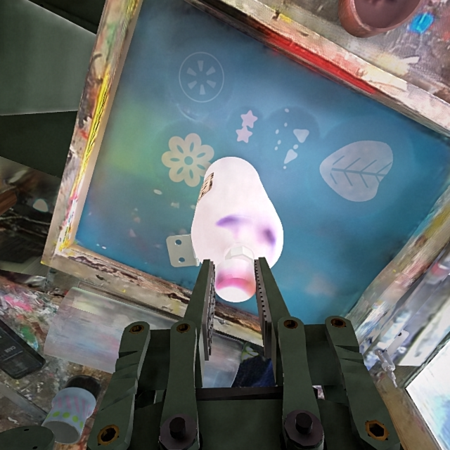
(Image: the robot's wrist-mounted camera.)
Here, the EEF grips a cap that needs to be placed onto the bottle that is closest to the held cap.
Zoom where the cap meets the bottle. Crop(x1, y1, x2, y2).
crop(180, 210, 280, 310)
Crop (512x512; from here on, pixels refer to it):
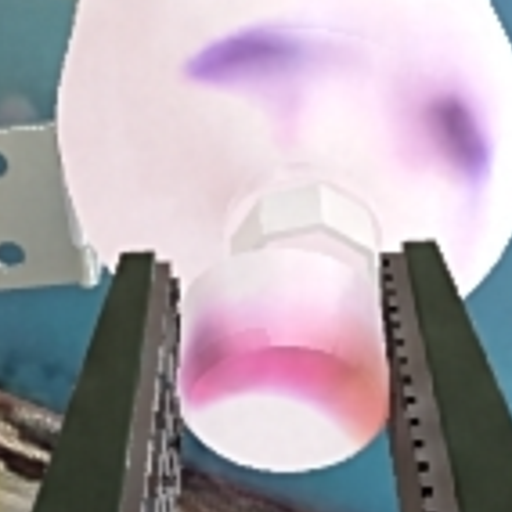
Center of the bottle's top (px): (307, 291)
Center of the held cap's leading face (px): (280, 320)
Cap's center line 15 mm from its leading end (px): (284, 406)
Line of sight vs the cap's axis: 46°
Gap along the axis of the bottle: 12 mm
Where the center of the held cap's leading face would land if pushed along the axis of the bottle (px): (278, 273)
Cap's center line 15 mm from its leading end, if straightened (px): (283, 385)
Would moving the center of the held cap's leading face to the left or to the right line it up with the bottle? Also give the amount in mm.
Right, 4 mm
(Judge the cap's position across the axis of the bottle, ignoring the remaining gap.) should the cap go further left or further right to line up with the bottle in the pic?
further right
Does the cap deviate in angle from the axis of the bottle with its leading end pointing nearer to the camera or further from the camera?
Nearer
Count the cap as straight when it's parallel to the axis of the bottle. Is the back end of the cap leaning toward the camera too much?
No
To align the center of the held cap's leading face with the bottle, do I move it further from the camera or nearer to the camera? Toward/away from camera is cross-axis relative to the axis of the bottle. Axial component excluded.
Further
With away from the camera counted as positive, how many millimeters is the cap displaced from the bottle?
-3 mm
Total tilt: 14°
